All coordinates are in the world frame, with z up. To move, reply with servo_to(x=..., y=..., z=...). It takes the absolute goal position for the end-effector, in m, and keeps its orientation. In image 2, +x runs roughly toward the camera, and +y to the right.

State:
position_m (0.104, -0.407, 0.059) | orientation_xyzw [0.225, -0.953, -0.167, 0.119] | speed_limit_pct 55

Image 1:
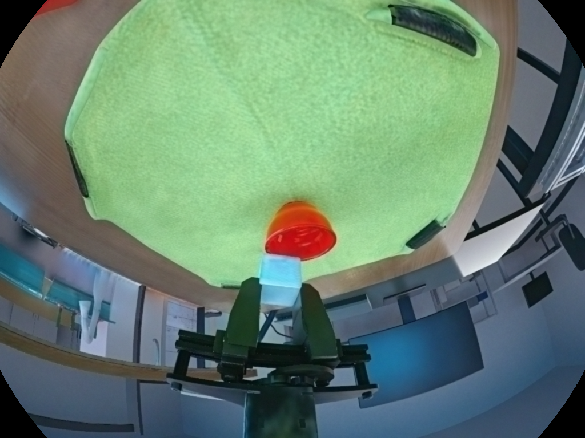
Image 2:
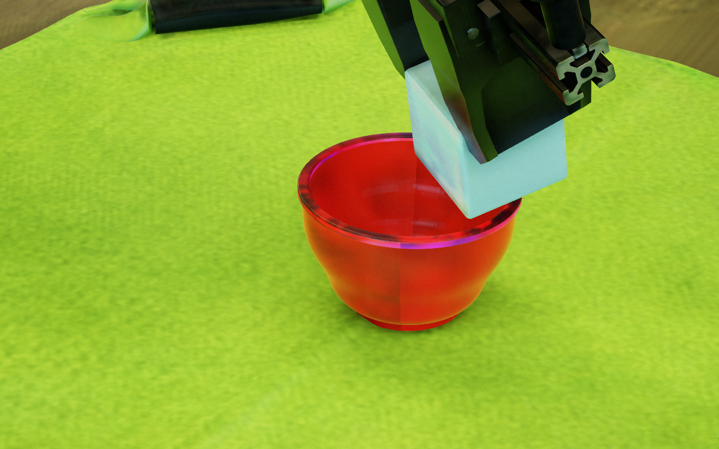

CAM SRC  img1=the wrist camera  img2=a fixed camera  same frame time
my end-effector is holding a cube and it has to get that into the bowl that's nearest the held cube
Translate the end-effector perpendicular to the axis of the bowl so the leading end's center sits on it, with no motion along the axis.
servo_to(x=0.097, y=-0.423, z=0.059)

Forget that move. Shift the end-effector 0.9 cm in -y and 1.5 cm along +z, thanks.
servo_to(x=0.104, y=-0.416, z=0.074)

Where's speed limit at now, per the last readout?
55%
